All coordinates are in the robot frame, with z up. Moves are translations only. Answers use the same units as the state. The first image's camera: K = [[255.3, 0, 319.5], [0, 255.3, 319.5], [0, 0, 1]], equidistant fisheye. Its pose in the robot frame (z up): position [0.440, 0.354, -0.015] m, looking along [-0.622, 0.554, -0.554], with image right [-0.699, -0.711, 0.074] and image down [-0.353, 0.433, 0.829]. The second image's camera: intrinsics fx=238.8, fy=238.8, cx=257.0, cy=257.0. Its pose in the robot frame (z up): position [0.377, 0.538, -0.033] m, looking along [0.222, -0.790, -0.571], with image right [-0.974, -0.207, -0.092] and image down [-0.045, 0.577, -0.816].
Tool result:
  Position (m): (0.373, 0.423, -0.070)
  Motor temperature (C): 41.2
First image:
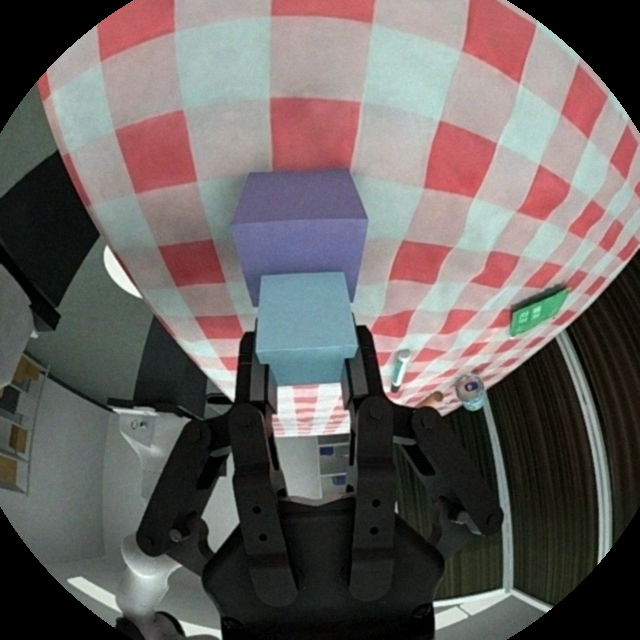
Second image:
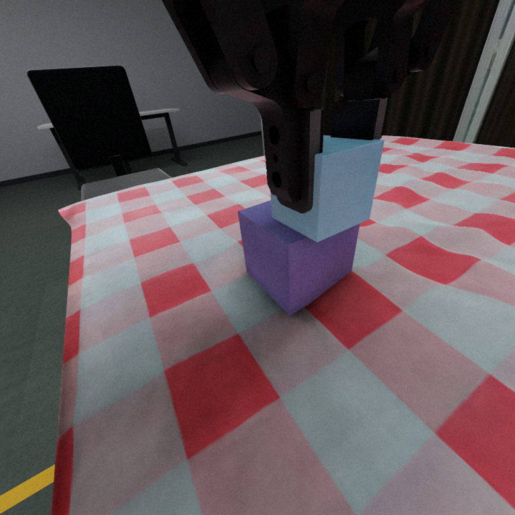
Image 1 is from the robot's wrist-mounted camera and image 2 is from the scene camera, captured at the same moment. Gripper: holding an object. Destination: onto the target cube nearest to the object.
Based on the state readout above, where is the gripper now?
(0.373, 0.423, -0.070)
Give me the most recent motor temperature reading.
41.2 C
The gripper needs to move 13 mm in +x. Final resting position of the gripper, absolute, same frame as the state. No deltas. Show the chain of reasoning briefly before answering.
Now at (0.373, 0.423, -0.070)
Move by (0.013, 0.000, 0.000)
x: 0.373 + 0.013 = 0.386
y: 0.423 + 0.000 = 0.423
z: -0.070 + 0.000 = -0.070
=> (0.386, 0.423, -0.070)
